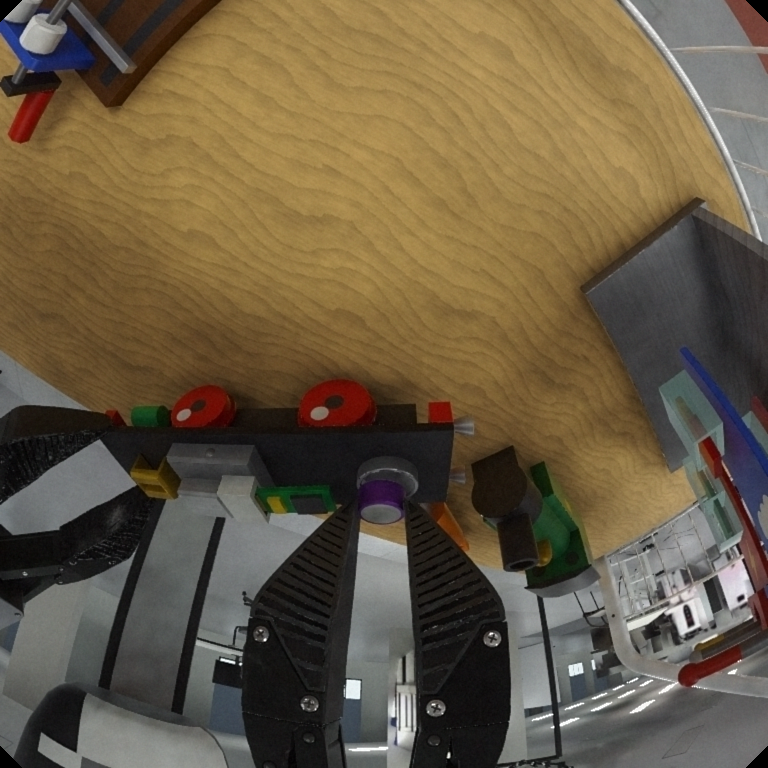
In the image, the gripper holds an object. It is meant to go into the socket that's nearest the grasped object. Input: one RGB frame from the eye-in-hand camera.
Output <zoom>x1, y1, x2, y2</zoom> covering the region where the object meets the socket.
<zoom>320, 430, 430, 540</zoom>
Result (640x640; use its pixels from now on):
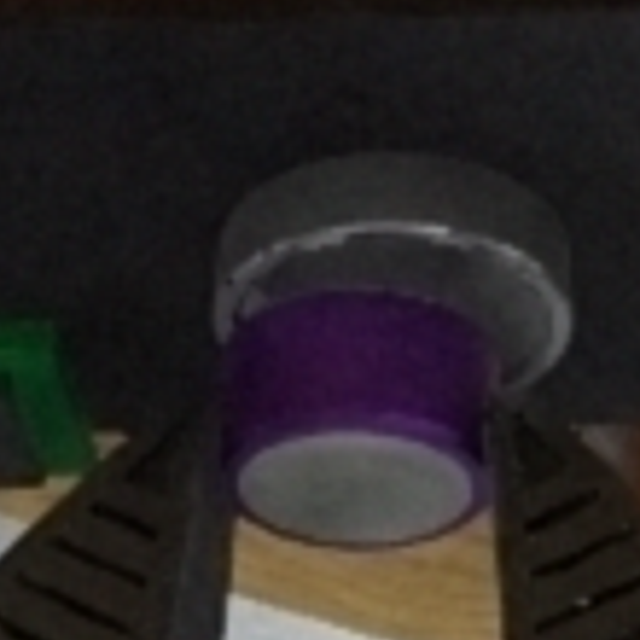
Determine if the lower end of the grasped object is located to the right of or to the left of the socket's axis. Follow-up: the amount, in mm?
2.1 mm left
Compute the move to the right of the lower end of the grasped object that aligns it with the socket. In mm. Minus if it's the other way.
2.1
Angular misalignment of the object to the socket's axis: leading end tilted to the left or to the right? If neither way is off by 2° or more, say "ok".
ok
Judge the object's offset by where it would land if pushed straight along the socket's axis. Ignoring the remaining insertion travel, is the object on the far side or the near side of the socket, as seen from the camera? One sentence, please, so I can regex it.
It is on the far side.
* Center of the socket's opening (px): [392, 329]
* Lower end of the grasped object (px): [359, 358]
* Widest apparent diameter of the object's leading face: 275 px
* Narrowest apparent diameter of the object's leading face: 145 px
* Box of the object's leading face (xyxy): [222, 281, 497, 427]
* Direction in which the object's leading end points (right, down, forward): [0.02, -0.65, 0.76]
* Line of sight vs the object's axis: 58°
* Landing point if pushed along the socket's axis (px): [359, 356]
